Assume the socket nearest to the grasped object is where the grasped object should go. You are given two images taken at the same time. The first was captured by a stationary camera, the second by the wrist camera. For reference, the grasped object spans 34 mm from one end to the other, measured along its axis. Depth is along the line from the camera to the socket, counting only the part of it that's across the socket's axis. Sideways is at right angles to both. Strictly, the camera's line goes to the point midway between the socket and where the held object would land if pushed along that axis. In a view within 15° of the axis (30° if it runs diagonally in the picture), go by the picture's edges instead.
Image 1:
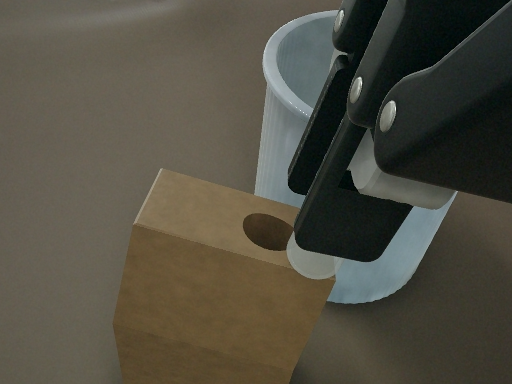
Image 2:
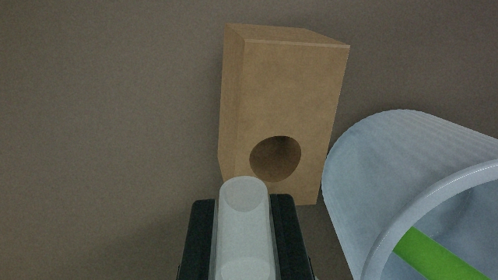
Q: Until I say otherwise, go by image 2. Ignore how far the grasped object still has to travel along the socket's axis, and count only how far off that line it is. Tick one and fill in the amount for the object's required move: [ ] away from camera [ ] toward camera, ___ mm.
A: Toward camera, 6.2 mm

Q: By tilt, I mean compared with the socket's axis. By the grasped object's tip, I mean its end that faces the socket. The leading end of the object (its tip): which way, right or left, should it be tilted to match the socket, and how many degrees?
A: Left, 9°

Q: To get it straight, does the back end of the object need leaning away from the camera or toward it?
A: Away from the camera

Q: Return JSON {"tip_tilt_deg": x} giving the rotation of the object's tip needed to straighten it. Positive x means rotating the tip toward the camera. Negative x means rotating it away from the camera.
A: {"tip_tilt_deg": 4}

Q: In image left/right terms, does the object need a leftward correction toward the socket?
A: No
